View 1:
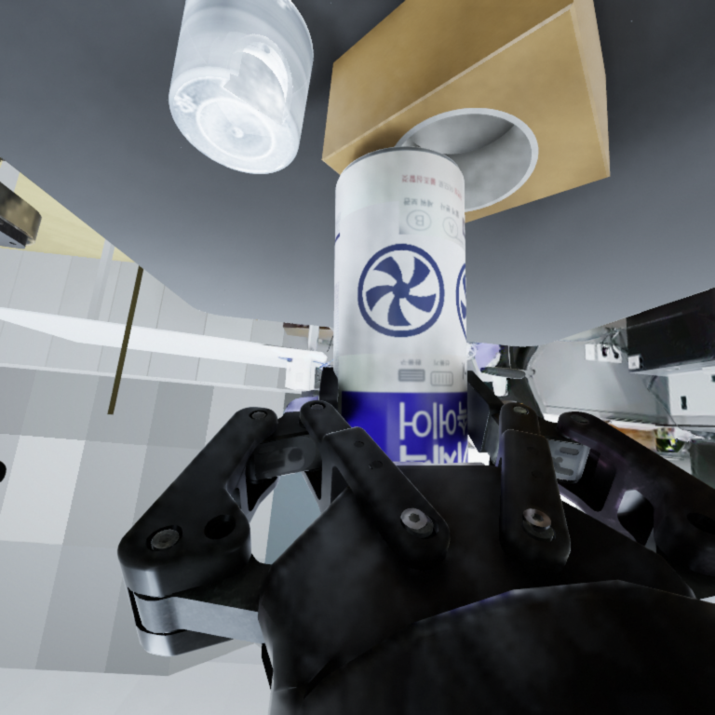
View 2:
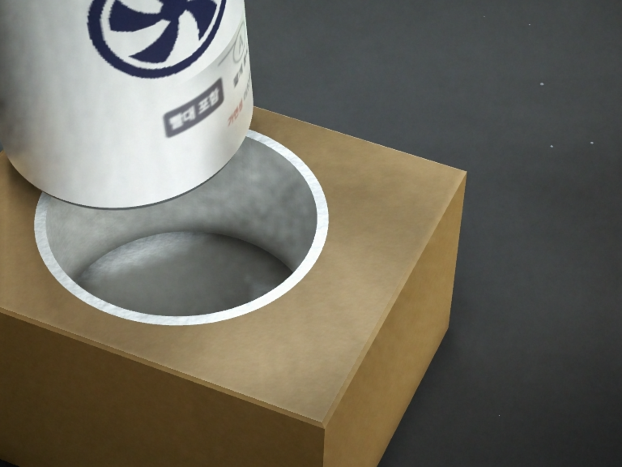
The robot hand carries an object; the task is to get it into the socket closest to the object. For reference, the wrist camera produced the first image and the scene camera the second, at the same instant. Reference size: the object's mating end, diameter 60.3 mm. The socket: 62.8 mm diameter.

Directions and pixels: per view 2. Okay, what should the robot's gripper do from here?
Tilt the object's back end 4 deg right and 6 deg away from the camera, pivoting on its leading end. Shift the object 11.5 mm right and 25.3 mm towards the camera. Then guide it straight in.

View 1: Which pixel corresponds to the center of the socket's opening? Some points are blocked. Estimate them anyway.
(458, 171)

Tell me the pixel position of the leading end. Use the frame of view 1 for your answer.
(398, 186)

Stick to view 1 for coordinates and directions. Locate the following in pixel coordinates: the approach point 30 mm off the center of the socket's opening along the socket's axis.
(455, 228)

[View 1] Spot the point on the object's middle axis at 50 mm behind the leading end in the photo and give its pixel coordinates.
(398, 288)

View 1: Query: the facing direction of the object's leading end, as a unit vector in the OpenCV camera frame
[0.01, -1.00, 0.07]

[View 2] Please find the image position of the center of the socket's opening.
(182, 216)

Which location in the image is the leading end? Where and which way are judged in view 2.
(127, 117)

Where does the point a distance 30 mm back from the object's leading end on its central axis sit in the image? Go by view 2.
(111, 27)

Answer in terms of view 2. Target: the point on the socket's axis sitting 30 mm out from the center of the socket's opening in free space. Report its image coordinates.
(177, 118)

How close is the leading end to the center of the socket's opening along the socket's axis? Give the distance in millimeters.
8.9 mm

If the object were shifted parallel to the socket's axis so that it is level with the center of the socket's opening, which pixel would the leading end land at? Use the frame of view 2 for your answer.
(129, 145)

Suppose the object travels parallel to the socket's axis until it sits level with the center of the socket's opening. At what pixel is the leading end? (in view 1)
(399, 170)
